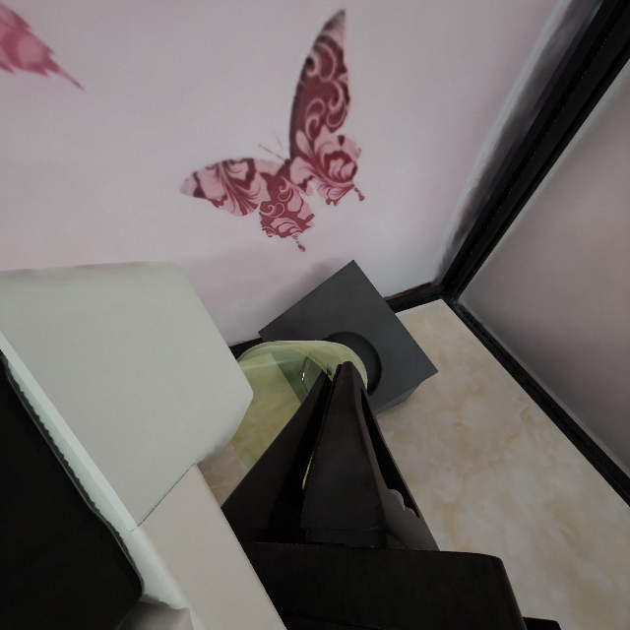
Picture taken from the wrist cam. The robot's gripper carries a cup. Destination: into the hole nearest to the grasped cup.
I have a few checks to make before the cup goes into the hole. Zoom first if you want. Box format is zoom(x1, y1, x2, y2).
zoom(260, 320, 440, 500)
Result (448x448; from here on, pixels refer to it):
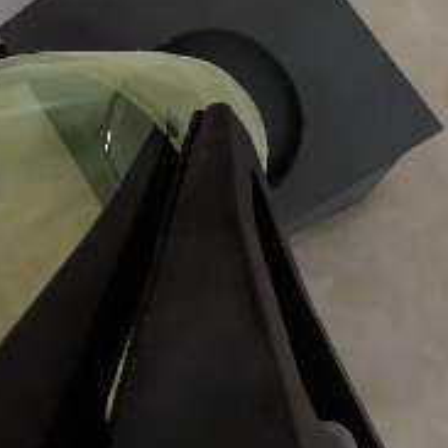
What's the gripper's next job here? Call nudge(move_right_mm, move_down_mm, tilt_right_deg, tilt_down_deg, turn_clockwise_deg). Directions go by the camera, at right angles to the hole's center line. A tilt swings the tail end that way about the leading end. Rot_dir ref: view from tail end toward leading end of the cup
nudge(8.5, -7.2, 9, -4, 0)
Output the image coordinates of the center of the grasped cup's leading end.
[182, 140]
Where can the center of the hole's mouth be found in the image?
[209, 118]
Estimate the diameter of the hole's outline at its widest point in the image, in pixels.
186
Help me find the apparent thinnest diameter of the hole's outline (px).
175
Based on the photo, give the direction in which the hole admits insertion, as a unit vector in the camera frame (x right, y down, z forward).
[0.26, 0.06, 0.96]
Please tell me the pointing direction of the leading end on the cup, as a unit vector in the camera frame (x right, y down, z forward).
[0.42, -0.02, 0.91]
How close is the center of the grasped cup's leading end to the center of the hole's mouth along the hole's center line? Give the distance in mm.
Can't tell exactly when looking along the axis: roughly 0 to 21 mm. A look from the side would settle it.
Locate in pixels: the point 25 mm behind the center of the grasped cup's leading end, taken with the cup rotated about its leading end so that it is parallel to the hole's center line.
[168, 155]
